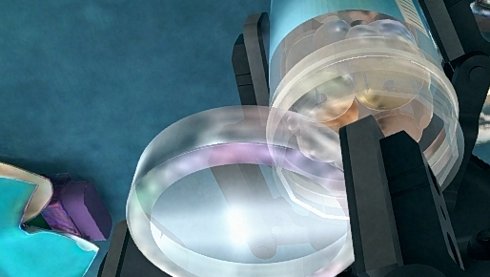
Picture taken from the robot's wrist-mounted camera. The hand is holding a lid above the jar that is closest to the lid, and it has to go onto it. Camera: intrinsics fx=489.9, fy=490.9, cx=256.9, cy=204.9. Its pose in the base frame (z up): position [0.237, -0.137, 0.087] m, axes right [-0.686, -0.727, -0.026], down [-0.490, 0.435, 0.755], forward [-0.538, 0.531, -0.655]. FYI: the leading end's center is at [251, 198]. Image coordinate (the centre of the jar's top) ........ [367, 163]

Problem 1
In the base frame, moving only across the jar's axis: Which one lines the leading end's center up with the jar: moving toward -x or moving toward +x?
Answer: -x
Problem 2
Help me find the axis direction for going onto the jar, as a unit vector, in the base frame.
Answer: [0.00, 0.00, -1.00]
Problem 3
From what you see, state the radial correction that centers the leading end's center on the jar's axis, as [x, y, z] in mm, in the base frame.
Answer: [-25.8, -18.8, 0.0]
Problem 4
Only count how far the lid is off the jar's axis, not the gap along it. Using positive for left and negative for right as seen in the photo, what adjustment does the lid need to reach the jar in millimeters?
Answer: -30 mm
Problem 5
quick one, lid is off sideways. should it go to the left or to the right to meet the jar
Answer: to the right
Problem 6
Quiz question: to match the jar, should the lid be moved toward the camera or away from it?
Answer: Away from it
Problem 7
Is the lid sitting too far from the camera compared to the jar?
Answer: No
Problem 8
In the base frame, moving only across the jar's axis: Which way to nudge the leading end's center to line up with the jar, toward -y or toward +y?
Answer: -y
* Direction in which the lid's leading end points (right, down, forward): [0.03, -0.75, 0.66]
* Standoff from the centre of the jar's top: 19 mm
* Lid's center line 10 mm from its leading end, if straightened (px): [249, 231]
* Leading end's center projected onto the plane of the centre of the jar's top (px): [253, 145]
